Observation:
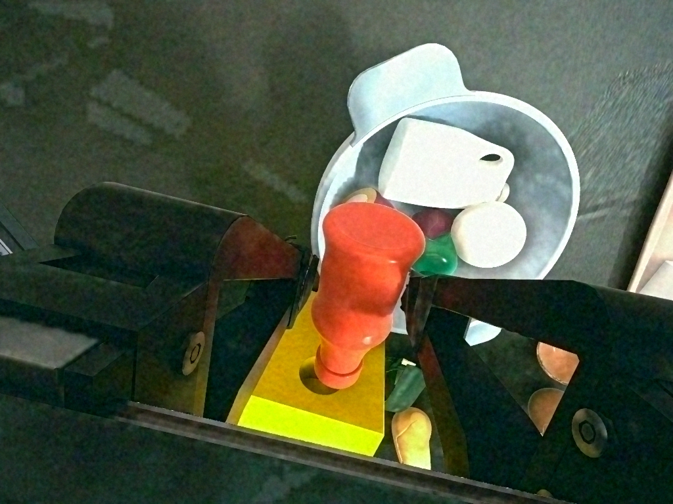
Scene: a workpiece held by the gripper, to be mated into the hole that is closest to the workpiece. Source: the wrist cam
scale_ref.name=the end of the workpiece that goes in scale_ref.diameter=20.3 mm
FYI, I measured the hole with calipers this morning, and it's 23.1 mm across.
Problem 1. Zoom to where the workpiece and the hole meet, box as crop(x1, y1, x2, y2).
crop(190, 164, 530, 504)
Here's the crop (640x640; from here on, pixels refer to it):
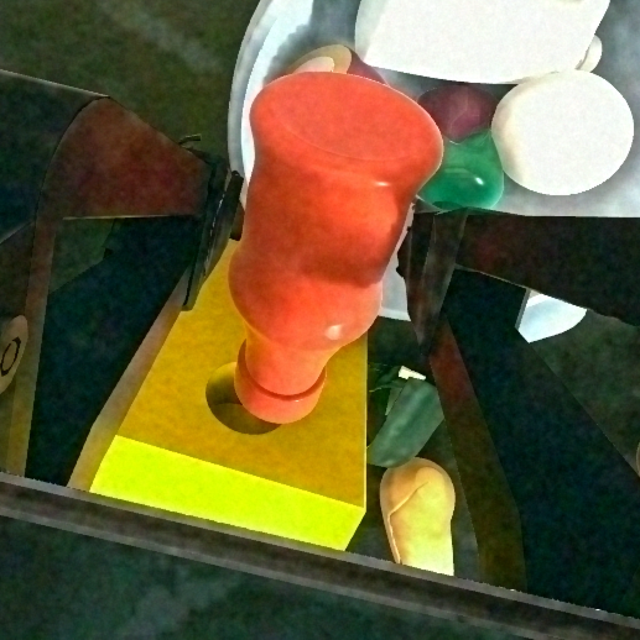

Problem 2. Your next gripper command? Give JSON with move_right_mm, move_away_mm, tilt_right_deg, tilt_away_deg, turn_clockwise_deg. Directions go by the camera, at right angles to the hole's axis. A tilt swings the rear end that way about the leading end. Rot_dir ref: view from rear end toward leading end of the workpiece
{"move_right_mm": -5.7, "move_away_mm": 11.5, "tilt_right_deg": 3, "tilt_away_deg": 8, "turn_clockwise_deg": 0}
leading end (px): (276, 385)
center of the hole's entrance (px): (248, 395)
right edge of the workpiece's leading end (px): (318, 399)
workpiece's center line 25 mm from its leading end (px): (295, 315)
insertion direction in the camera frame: [-0.24, 0.85, 0.48]
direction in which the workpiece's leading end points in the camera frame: [-0.16, 0.80, 0.58]
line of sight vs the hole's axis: 40.6°
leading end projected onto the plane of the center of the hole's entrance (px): (256, 439)
